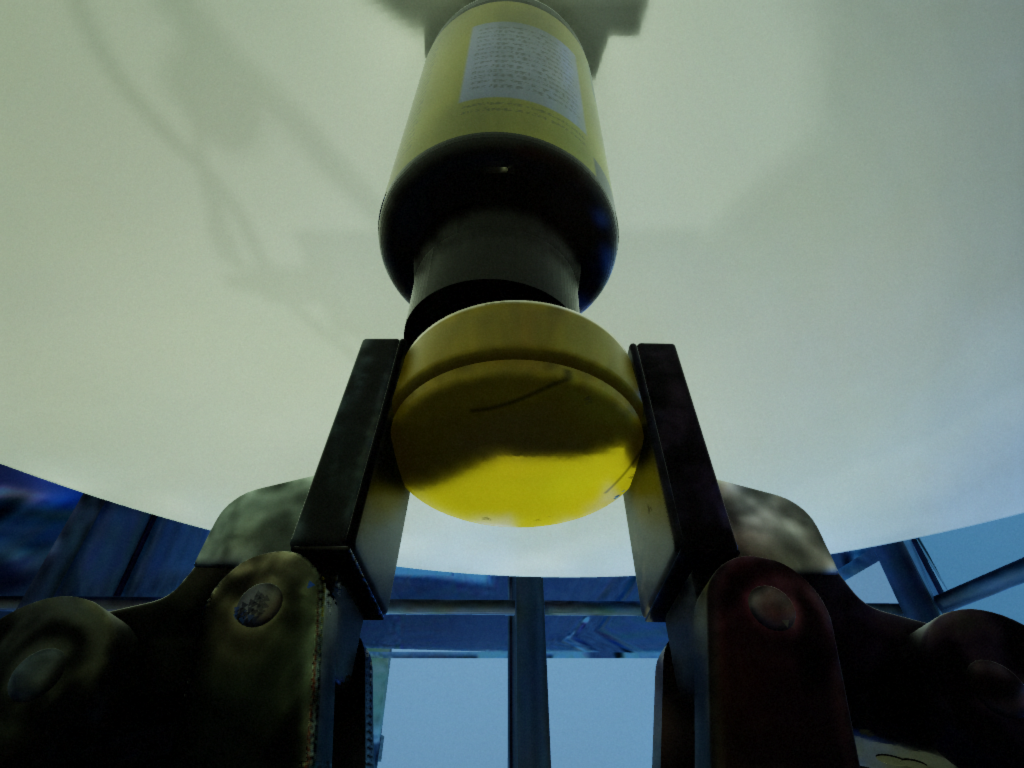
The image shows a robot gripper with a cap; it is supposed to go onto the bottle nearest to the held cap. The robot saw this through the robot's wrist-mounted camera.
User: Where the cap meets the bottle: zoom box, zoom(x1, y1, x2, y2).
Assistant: zoom(350, 230, 730, 610)
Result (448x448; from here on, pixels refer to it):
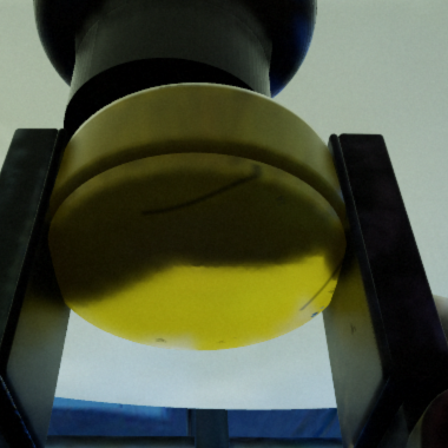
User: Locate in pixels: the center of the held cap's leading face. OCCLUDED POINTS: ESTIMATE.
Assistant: (196, 194)
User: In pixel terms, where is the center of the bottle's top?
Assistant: (169, 138)
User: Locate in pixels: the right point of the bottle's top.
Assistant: (274, 141)
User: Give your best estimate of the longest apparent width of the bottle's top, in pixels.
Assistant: 211
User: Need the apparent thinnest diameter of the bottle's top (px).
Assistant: 143
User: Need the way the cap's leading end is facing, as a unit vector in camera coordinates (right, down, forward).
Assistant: [0.02, -0.71, 0.70]
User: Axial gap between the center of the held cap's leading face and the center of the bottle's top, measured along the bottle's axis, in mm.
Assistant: 8.6 mm
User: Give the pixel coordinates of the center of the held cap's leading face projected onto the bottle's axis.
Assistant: (167, 183)
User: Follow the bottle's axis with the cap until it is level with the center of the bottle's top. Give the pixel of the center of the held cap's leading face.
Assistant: (197, 149)
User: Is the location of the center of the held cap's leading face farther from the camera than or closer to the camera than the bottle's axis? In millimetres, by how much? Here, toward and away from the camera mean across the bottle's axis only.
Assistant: 2.4 mm farther
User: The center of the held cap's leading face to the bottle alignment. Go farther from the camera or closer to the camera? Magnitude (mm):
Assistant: 2.4 mm closer
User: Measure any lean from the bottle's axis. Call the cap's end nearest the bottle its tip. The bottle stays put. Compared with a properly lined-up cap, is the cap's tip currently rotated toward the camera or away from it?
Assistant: The tip is rotated 7° away from the camera.
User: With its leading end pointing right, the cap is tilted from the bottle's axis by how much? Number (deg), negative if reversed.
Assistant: 0
